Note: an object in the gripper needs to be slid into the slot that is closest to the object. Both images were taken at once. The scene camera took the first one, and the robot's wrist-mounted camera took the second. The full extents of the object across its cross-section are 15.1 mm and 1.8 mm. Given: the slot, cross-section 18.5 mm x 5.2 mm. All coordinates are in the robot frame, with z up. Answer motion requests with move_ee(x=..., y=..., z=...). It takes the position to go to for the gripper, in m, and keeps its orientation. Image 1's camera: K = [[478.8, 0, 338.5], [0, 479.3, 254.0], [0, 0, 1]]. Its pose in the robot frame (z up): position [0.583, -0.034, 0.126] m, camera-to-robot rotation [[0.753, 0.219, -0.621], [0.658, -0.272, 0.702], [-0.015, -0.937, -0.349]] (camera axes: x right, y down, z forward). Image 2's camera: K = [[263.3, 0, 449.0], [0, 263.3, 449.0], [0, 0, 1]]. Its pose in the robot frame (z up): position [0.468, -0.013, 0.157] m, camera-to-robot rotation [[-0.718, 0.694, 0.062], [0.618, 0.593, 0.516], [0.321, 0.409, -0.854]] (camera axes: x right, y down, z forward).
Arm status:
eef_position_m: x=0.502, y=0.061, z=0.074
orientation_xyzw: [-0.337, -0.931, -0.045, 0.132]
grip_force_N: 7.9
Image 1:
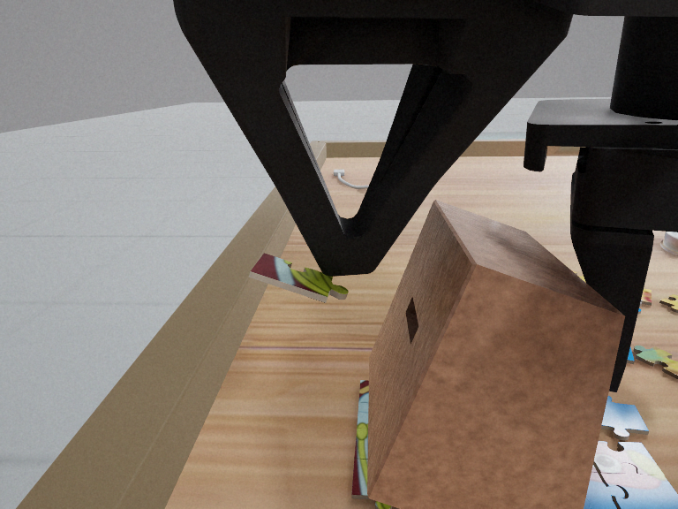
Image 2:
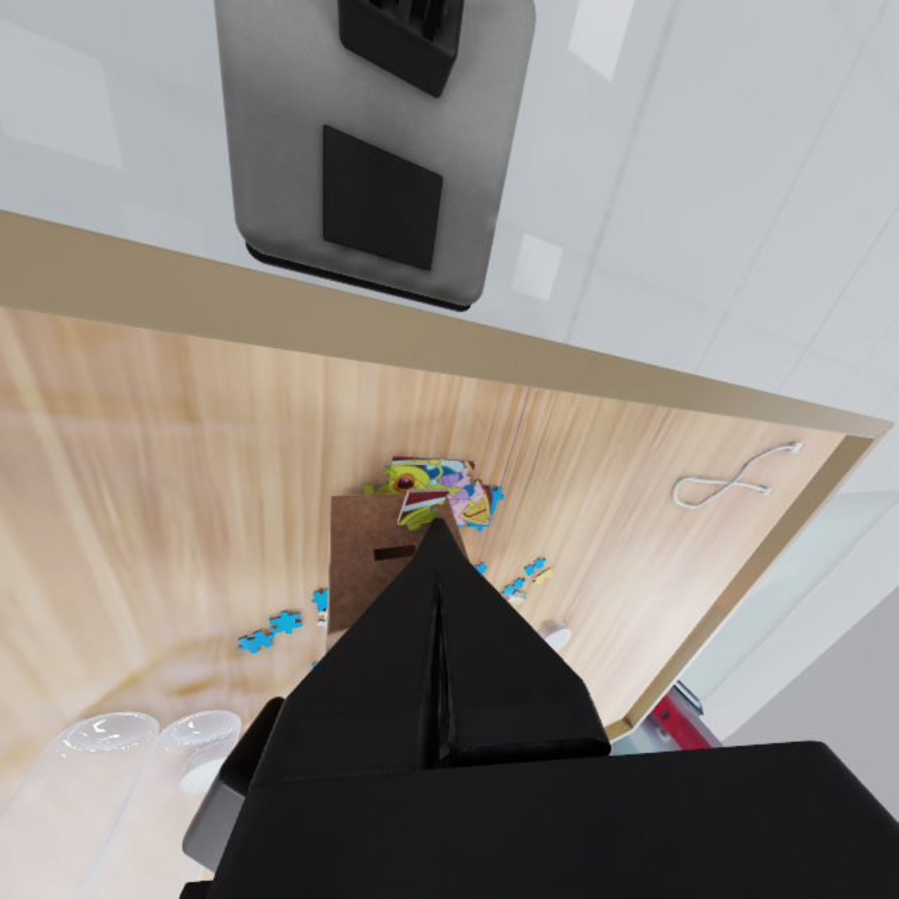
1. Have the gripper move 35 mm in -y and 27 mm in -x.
move_ee(x=0.475, y=0.026, z=0.074)
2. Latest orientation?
[-0.337, -0.931, -0.045, 0.132]
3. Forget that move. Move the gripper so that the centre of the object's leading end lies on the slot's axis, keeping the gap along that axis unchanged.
move_ee(x=0.505, y=0.058, z=0.075)
